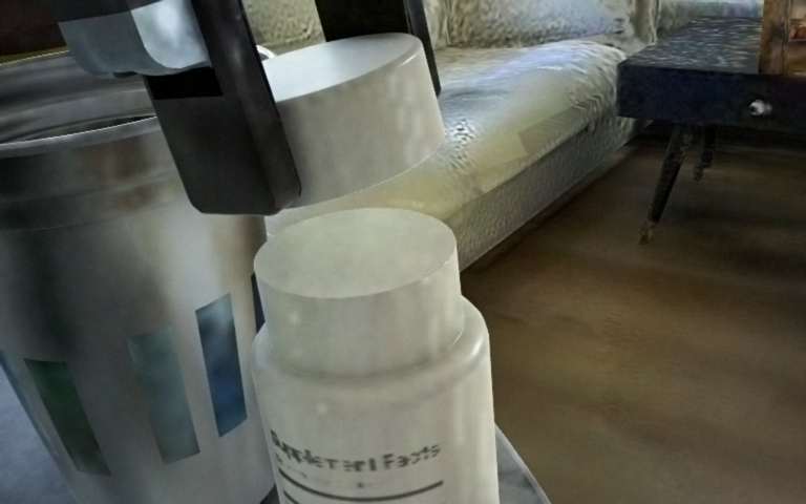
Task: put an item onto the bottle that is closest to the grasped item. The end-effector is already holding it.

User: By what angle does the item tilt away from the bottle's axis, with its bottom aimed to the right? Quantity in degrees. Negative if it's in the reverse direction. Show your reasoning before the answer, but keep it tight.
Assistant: Bottom at (329, 161)
10 mm back along its center line: (314, 112)
If it were straight, that would be at (322, 111)
The difference has a component of 8.1 px to the left
At about 5.27 px/mm, that's 8.1 / 5.27 = 1.5 mm
Its top leans asin(1.5 / 10) = 9° that way, so its bottom points to the right
=> 9
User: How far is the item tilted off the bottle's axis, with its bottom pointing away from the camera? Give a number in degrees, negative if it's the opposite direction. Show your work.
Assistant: If it were straight, the item would be seen about 71° from end-on
It's seen about 73° from end-on
Its top leans 73 - 71 = 2° further from the camera, so its bottom points nearer to the camera
=> -2
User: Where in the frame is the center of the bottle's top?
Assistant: (354, 247)
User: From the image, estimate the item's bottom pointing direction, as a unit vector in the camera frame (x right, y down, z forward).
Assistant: [0.25, 0.88, 0.41]
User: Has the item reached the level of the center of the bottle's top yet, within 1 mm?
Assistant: no
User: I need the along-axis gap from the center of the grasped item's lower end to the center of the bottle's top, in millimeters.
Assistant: 18.8 mm
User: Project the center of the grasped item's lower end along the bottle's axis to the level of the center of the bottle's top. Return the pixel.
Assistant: (342, 247)
